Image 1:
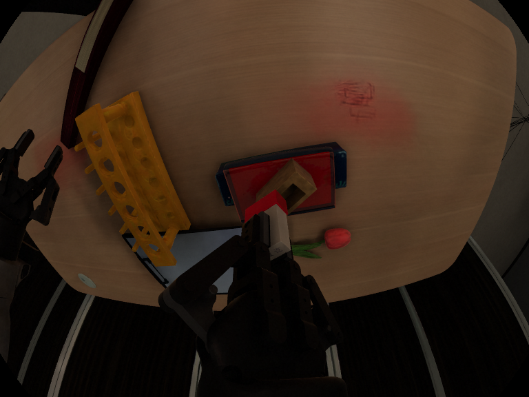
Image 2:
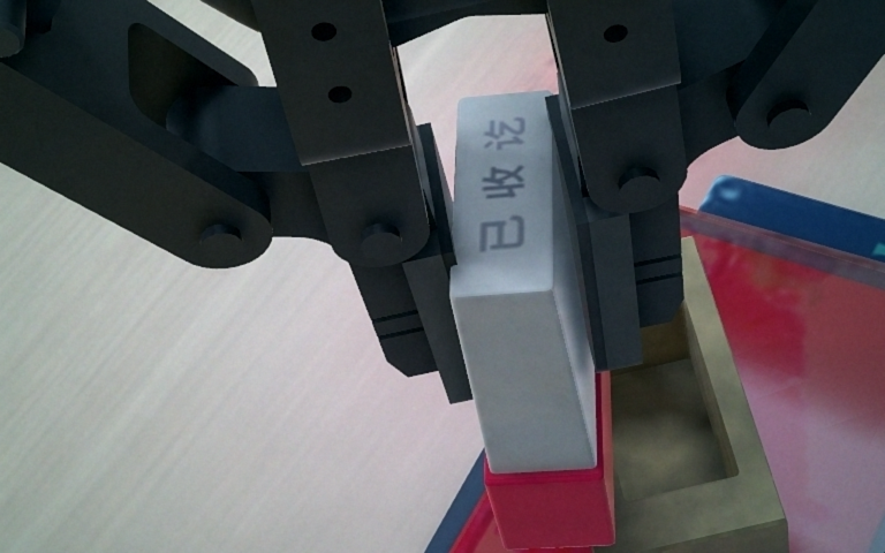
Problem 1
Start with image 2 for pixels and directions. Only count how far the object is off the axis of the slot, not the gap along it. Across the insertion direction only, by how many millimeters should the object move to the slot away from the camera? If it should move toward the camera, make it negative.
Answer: +13 mm
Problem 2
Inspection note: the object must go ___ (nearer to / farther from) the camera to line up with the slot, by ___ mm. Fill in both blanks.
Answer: Farther from, 13 mm
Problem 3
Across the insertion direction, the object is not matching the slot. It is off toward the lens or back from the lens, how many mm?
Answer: Toward the lens, 13 mm.
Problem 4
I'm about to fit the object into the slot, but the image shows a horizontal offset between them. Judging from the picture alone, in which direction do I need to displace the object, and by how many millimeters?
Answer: Right, 17 mm.
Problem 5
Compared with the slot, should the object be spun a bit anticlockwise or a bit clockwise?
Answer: anticlockwise
